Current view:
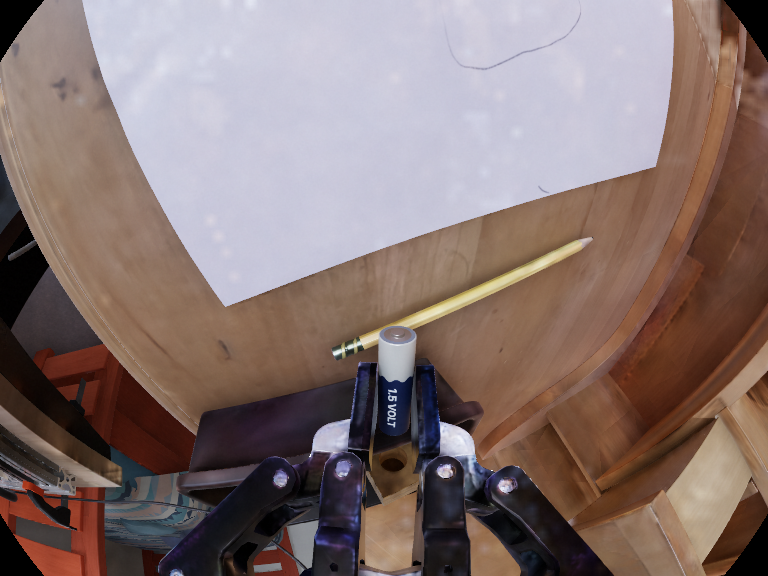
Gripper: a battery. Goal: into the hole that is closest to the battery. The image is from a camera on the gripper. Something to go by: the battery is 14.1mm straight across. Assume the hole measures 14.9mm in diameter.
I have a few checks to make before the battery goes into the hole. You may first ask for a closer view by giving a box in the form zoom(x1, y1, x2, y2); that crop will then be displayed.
zoom(270, 330, 450, 510)
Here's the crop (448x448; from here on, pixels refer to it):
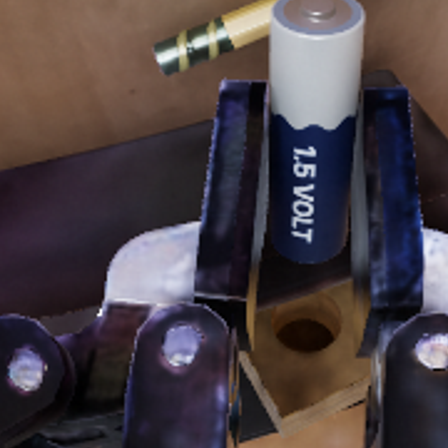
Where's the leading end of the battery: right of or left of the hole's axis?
left
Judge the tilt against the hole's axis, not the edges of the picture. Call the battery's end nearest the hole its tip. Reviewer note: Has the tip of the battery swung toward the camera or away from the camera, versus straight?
The tip has swung 18.6° toward the camera.
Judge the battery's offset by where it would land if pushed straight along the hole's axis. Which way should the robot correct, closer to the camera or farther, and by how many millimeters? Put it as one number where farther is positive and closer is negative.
-7.6 mm
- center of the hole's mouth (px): [306, 320]
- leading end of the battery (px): [308, 236]
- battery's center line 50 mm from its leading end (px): [317, 6]
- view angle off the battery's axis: 42.1°
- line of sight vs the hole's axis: 17.2°
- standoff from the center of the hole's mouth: 28.8 mm
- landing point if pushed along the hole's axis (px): [305, 287]
